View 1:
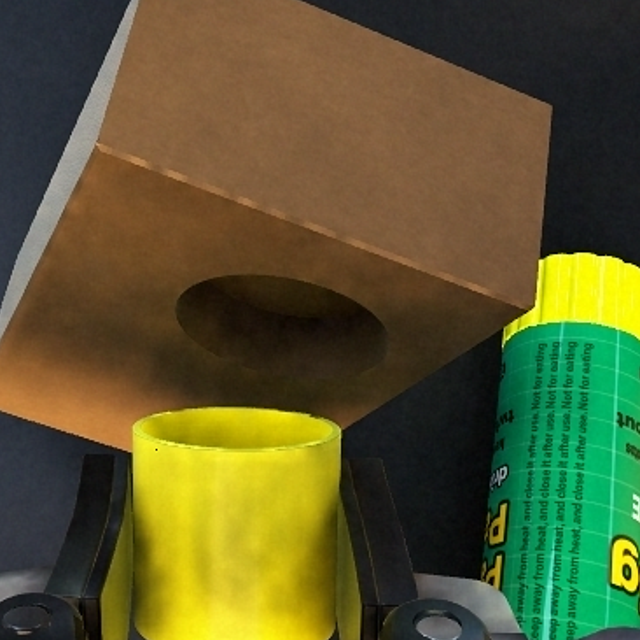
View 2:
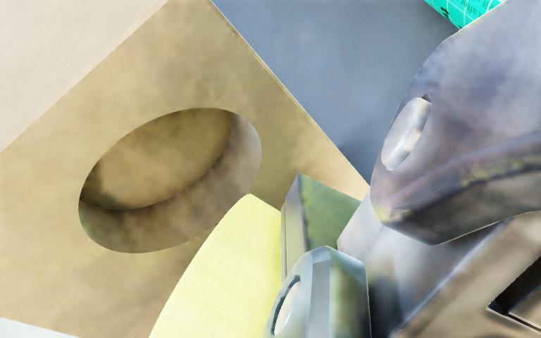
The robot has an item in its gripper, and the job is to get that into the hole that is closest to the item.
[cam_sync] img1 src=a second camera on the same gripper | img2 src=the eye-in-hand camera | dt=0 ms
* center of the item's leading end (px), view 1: (236, 426)
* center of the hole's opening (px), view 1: (280, 330)
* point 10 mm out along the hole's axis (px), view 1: (269, 389)
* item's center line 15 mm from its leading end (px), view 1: (235, 527)
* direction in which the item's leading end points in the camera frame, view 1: [0.00, -0.99, -0.12]
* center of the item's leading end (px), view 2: (199, 277)
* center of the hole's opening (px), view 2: (175, 185)
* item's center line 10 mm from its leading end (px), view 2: (255, 312)
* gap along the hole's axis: 17.4 mm
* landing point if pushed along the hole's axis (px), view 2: (157, 200)
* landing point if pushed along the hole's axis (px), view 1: (258, 321)
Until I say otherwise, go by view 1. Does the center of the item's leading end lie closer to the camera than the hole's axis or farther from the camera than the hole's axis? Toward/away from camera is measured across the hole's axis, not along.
closer
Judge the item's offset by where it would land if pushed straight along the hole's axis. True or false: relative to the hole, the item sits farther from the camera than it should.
False
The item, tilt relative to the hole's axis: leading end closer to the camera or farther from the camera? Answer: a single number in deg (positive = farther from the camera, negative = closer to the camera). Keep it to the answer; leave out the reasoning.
-33.5
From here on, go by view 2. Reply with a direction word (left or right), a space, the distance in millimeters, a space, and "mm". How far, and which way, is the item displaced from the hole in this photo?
left 3.9 mm
